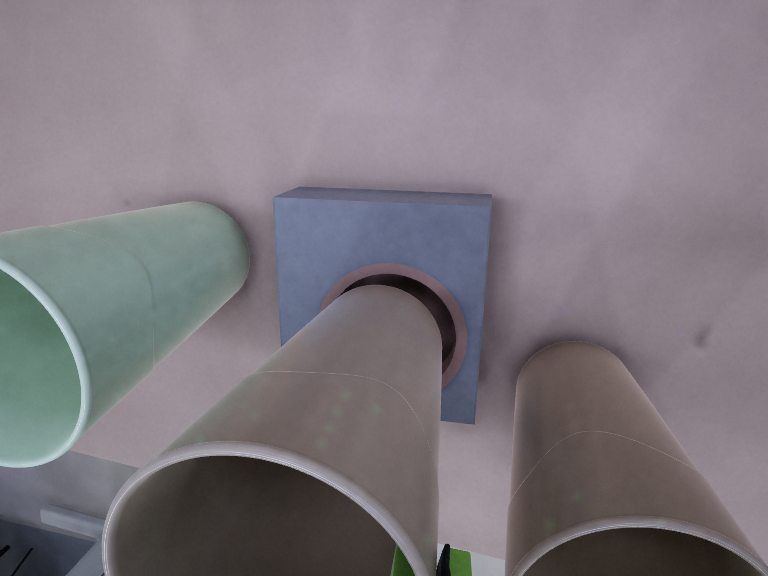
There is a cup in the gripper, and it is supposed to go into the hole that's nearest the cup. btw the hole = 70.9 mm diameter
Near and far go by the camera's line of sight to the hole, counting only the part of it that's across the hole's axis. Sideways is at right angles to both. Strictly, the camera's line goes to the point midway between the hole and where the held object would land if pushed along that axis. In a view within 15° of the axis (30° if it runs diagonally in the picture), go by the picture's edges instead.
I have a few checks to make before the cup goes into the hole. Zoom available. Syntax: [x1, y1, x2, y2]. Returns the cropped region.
[120, 146, 550, 576]
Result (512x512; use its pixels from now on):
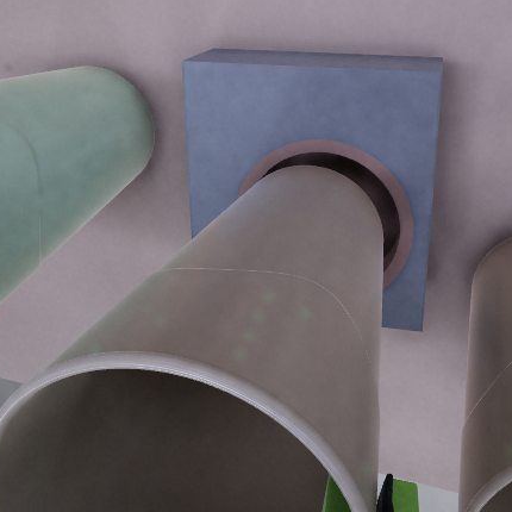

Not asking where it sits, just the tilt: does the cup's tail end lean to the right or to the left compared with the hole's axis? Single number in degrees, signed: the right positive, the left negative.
0
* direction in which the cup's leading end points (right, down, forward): [0.19, -0.31, 0.93]
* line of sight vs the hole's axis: 26°
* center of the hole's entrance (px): (321, 226)
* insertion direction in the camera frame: [0.19, -0.32, 0.93]

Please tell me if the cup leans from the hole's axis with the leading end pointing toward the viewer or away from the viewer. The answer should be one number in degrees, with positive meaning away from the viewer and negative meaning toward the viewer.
0
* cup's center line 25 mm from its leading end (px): (298, 258)
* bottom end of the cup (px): (310, 234)
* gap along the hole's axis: 5.3 mm

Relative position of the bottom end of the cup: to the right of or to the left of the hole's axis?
left

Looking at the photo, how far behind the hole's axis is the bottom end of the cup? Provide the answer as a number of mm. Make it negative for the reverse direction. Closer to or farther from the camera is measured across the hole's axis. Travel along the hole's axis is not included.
3.4

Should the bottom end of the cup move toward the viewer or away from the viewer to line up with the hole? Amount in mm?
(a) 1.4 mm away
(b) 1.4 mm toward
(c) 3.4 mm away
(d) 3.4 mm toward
d
